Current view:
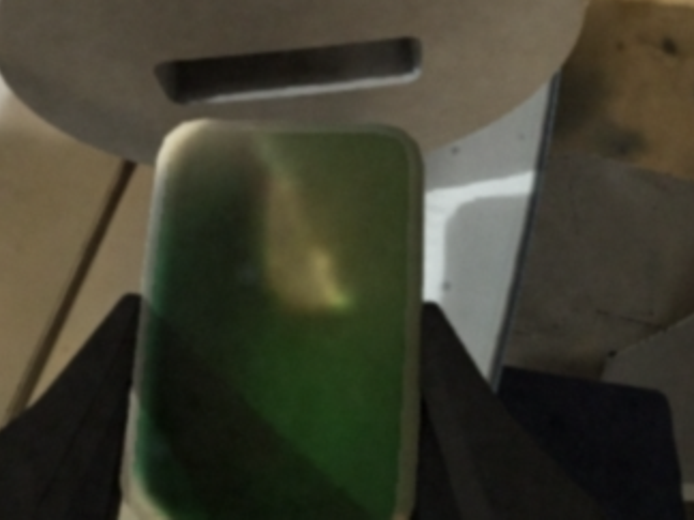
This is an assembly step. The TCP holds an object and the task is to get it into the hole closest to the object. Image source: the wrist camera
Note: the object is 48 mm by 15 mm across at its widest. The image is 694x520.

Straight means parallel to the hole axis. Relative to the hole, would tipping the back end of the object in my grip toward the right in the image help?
Yes
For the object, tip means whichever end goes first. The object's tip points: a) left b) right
b
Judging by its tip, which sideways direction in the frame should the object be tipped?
Left
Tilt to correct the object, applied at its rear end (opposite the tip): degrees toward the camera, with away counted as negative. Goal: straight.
7°
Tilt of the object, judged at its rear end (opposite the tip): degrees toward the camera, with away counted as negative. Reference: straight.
-7°
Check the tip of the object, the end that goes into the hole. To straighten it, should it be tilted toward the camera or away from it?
Away from it
